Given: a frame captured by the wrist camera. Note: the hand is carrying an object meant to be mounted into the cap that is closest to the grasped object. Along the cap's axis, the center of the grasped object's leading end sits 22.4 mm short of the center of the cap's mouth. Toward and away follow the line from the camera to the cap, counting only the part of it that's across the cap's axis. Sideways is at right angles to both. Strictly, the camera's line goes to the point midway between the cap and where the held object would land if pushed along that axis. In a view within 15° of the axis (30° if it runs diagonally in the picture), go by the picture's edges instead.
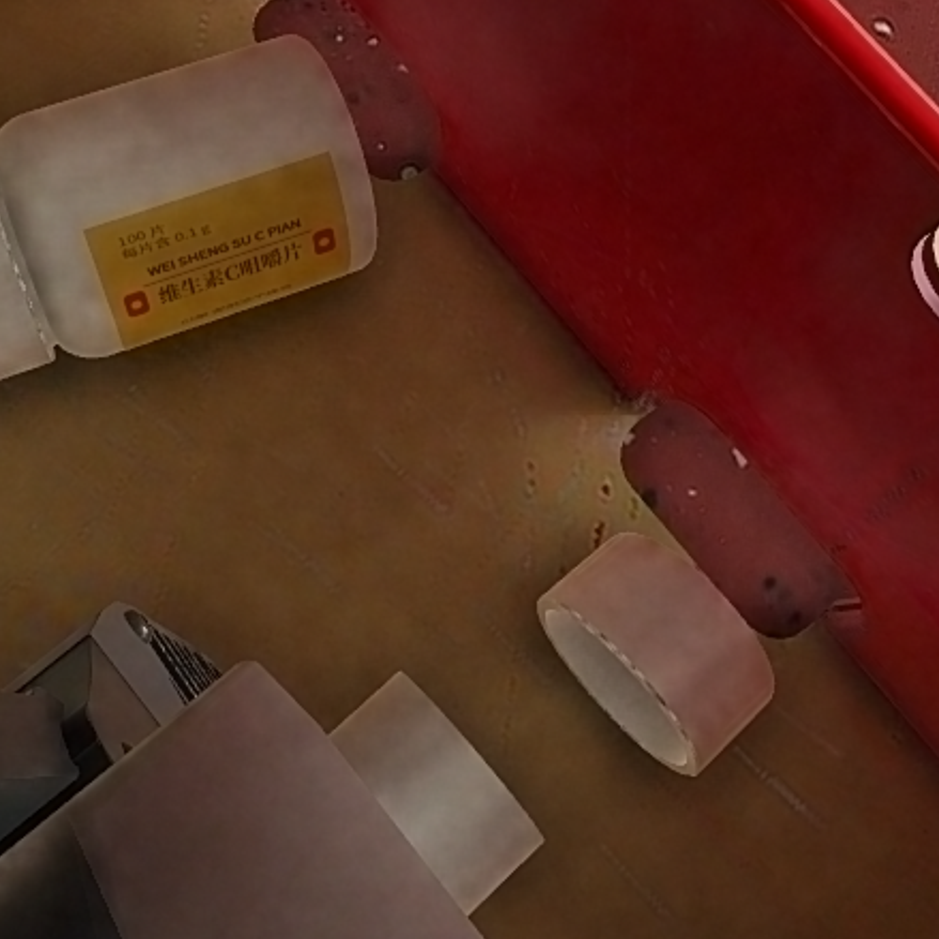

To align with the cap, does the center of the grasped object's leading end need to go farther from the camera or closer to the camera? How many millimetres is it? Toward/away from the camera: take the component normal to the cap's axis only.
14.1 mm farther
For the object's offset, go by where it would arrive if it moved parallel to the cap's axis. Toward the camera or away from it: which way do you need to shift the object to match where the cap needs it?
Away
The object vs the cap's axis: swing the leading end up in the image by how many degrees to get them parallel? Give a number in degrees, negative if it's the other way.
-1
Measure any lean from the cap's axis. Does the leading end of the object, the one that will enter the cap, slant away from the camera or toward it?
toward
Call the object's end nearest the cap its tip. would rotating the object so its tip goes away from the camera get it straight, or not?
yes
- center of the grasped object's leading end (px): (469, 754)
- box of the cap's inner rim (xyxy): [545, 609, 686, 765]
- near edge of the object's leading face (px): (473, 748)
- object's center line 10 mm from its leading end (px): (408, 811)
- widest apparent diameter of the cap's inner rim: 206 px
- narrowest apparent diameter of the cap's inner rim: 43 px
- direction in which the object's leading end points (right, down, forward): [0.76, -0.62, 0.20]
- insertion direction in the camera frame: [0.77, -0.59, 0.25]
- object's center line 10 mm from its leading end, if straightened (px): (408, 809)
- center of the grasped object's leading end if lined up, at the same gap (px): (491, 798)
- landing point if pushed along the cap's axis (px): (600, 635)
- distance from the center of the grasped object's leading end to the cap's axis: 15.2 mm
